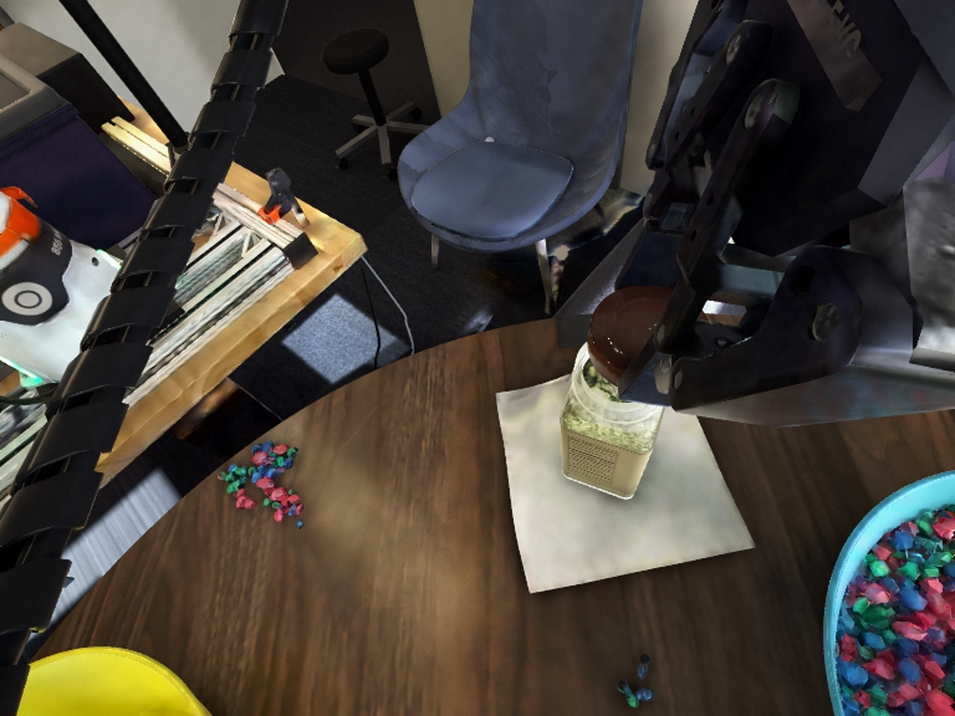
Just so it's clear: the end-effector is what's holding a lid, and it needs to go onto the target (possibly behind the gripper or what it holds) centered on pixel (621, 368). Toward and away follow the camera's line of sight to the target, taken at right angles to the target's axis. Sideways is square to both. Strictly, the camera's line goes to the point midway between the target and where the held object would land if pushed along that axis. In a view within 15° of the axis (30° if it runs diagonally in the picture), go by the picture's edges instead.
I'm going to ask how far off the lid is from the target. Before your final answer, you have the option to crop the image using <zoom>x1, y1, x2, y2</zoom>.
<zoom>530, 250, 760, 480</zoom>
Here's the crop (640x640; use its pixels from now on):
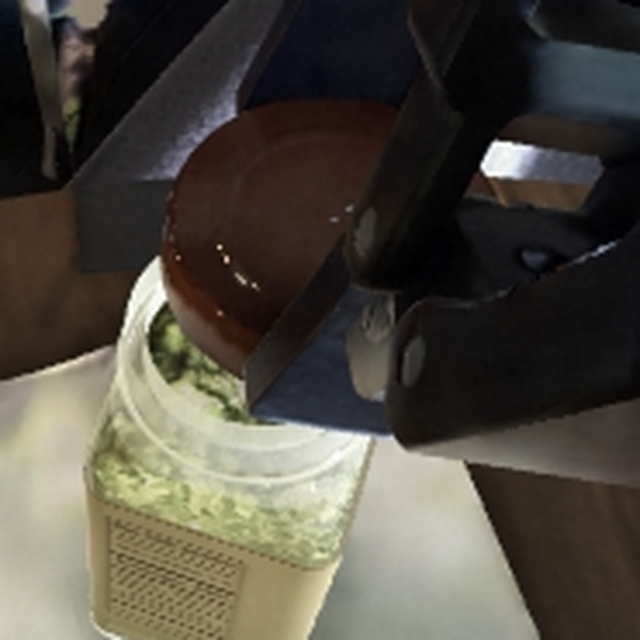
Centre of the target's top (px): (256, 329)
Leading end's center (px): (318, 266)
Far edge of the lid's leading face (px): (344, 145)
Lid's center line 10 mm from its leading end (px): (331, 228)
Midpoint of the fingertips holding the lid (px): (308, 265)
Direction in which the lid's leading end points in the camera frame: [0.14, 0.50, 0.85]
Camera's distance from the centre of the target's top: 19.6 cm
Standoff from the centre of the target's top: 5.4 mm
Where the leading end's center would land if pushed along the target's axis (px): (313, 286)
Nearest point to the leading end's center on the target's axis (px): (259, 310)
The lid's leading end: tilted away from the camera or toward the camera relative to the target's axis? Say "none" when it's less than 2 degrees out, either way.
none
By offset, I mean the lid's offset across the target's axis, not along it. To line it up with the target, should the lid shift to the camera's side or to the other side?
the camera's side
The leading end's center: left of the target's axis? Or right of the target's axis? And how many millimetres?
Right, 6.6 mm
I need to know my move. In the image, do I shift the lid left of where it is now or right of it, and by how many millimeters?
Left of it, 6.6 mm
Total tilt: 2 degrees
